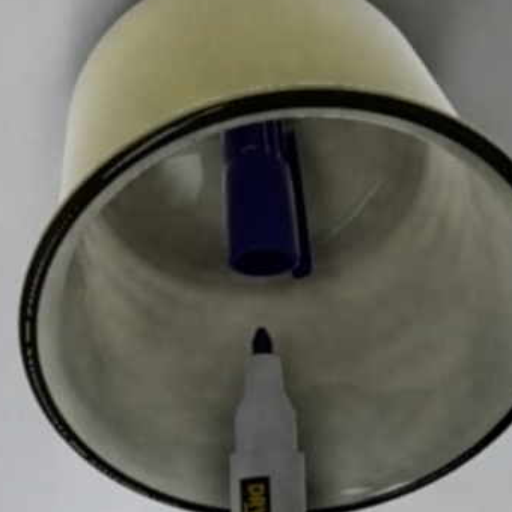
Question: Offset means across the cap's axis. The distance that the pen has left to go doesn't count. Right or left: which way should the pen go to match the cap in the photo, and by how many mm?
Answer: Right, 1.5 mm

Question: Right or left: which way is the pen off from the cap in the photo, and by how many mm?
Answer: Left, 1.5 mm

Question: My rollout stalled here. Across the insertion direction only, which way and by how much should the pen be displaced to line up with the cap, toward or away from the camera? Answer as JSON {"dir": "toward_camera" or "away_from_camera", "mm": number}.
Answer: {"dir": "toward_camera", "mm": 2.4}

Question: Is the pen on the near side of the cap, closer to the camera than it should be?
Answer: No
